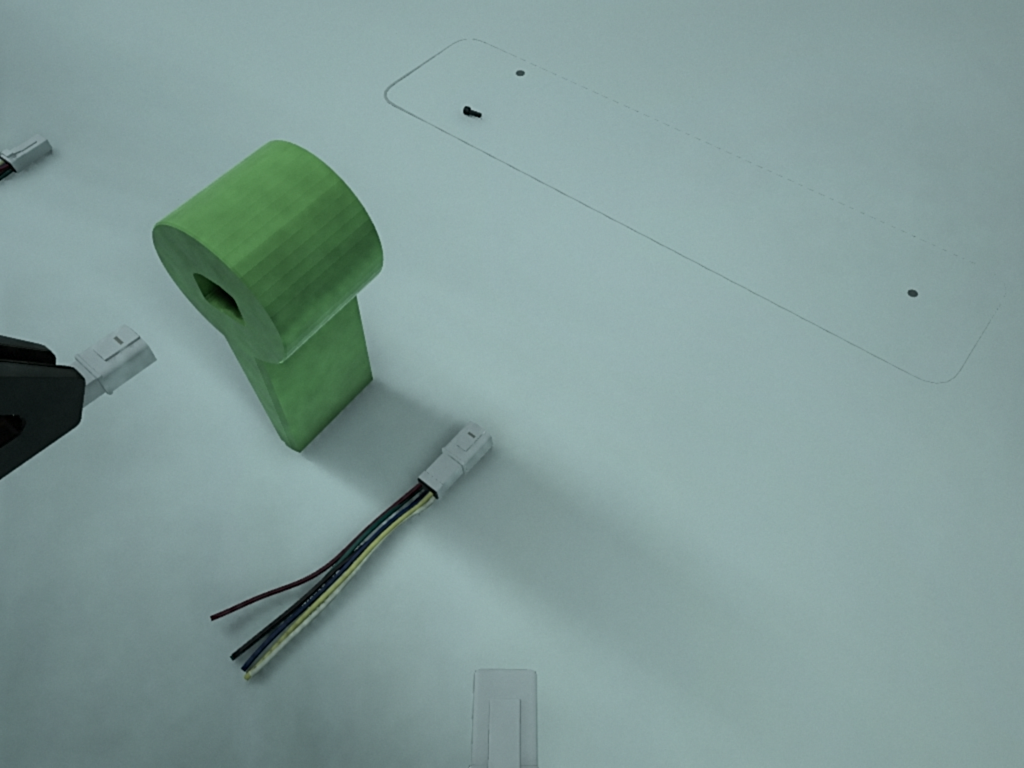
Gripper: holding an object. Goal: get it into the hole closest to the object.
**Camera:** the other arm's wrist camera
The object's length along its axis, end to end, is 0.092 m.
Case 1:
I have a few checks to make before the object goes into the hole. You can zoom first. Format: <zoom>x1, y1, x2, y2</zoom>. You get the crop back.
<zoom>0, 250, 250, 500</zoom>
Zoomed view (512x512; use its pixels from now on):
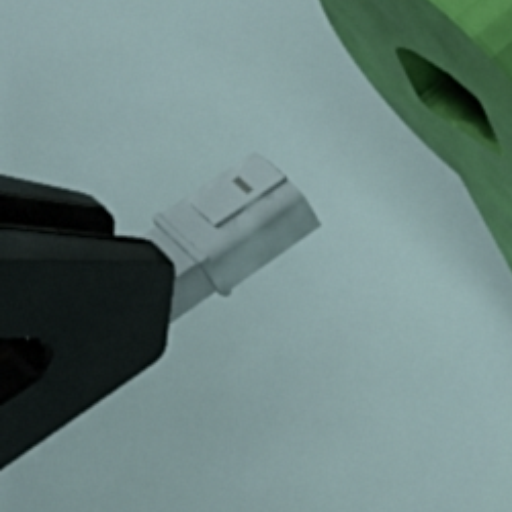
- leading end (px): [288, 185]
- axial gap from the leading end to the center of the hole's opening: 20.1 mm
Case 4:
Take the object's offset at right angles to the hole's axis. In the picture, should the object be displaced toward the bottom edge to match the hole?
Yes
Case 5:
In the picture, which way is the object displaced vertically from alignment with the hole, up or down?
Up
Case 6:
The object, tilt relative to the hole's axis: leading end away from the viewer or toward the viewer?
toward
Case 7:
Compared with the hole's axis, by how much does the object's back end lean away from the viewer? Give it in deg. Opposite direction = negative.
5
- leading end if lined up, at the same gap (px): [321, 201]
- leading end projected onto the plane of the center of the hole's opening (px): [412, 85]
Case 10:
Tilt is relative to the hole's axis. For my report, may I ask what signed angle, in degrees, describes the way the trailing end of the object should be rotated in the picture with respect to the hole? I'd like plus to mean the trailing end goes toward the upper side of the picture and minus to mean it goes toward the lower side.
-6°
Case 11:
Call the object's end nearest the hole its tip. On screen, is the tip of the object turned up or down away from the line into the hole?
down
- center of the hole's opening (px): [447, 97]
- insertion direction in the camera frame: [0.58, -0.67, 0.46]
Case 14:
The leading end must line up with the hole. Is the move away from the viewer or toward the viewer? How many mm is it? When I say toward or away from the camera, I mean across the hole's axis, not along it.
7.3 mm toward
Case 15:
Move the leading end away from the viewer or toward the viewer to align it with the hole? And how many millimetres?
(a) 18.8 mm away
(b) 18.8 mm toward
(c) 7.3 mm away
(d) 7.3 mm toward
d
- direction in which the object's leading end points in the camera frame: [0.68, -0.60, 0.42]
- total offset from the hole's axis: 8.2 mm
